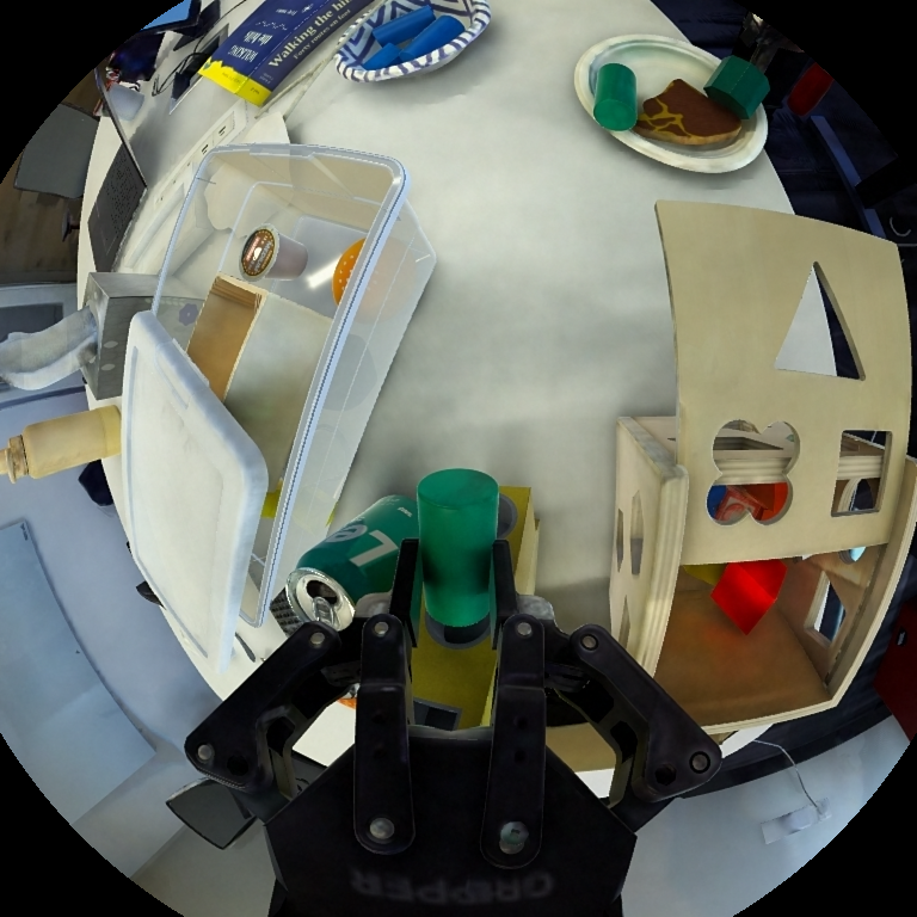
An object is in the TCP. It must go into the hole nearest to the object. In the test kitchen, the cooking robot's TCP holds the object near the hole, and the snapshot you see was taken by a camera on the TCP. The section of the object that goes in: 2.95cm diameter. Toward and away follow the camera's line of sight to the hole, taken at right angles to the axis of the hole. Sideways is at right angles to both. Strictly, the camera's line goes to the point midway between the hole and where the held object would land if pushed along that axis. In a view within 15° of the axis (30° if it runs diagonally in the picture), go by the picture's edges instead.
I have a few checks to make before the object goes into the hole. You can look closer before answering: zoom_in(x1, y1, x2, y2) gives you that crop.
zoom_in(320, 410, 560, 650)
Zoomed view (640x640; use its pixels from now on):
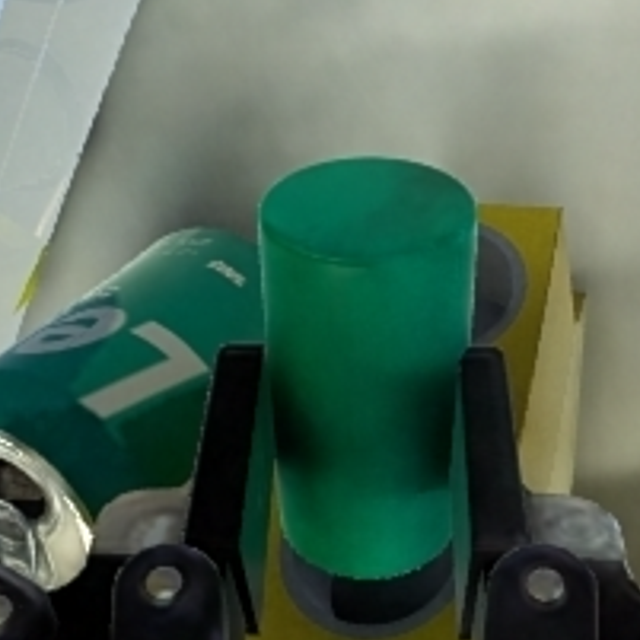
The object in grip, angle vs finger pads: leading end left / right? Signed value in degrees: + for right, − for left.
+1
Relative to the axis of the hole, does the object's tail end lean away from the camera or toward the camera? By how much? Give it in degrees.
away, 14°
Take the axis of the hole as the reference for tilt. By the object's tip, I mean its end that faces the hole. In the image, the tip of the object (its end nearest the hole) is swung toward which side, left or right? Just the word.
left
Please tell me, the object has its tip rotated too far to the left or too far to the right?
Too far to the left.
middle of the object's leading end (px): (369,515)
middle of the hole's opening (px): (374,545)
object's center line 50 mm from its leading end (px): (366,263)
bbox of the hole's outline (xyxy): [293, 470, 458, 625]
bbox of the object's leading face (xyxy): [280, 456, 457, 581]
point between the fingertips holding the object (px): (361,385)
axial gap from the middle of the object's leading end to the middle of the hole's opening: 14 mm
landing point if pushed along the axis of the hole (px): (386,542)
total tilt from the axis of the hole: 25°
